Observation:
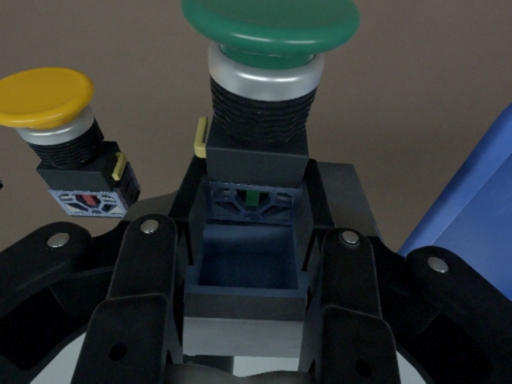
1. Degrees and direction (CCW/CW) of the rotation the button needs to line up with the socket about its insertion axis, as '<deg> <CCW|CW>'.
1.7 CCW
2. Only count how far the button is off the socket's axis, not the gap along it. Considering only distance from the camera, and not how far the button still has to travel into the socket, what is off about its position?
It is too far from the camera
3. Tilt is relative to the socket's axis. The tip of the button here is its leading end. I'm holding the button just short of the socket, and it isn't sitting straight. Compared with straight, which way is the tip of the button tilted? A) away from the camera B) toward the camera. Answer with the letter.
A
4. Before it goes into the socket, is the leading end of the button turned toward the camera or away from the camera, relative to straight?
away
